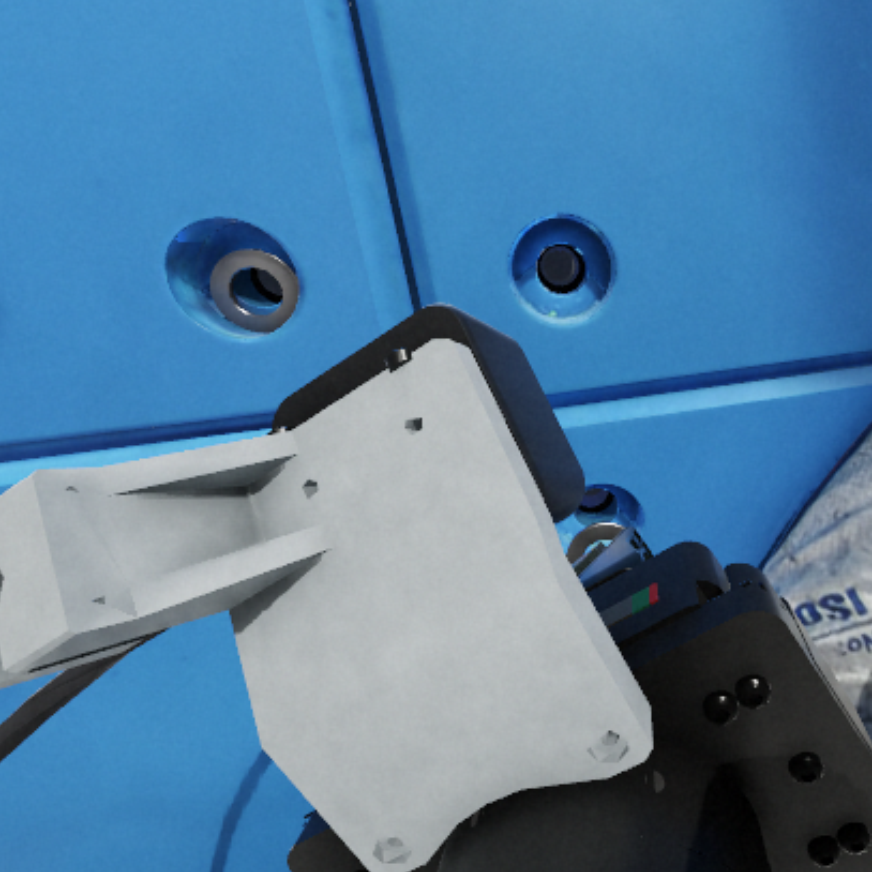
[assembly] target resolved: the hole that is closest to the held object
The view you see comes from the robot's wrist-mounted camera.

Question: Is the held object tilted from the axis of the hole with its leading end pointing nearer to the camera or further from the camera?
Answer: Further

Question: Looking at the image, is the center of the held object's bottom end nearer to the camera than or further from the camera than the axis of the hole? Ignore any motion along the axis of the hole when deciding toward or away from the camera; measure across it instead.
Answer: Nearer

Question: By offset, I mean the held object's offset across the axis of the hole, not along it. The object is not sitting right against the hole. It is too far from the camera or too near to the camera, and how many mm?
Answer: Too near to the camera, by 1.7 mm.

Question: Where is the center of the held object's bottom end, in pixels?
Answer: (605, 558)

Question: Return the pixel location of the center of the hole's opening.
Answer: (599, 525)

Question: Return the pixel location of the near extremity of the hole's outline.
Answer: (591, 484)

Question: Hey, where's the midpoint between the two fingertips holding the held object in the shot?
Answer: (619, 550)

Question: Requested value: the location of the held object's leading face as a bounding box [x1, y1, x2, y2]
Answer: [565, 521, 643, 596]

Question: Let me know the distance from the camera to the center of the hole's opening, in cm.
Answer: 22.2 cm

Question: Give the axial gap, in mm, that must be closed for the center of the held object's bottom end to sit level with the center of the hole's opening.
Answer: 27.3 mm

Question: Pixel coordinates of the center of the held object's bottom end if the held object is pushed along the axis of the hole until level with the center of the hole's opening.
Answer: (598, 522)
